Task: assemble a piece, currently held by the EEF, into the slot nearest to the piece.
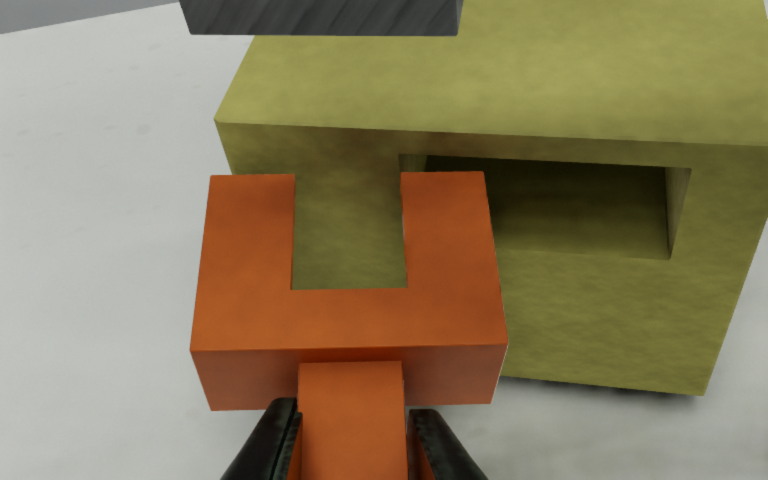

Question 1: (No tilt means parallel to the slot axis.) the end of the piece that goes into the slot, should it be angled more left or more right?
right

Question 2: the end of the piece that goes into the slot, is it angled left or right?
left

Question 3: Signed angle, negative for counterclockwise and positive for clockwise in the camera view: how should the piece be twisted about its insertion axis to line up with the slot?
-7°

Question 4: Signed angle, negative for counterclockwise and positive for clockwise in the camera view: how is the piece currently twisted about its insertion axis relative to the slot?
7°

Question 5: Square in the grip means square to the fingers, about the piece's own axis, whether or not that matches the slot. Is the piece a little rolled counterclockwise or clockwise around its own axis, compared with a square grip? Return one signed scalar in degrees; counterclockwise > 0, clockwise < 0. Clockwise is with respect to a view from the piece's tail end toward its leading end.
1

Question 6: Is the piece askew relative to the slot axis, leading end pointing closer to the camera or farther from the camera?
Closer

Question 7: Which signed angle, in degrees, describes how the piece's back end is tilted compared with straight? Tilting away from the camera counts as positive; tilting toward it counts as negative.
+4°

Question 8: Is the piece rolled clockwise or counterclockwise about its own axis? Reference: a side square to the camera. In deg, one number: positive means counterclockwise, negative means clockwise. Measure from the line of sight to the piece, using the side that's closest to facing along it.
0
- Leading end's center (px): (348, 209)
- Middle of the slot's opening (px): (537, 208)
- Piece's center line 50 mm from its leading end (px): (352, 470)
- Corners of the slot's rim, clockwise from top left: (397, 153), (692, 168), (669, 260), (408, 241)
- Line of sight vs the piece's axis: 51°
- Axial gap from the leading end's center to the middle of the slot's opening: 8 mm
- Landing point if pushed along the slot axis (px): (357, 180)
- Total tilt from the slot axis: 14°
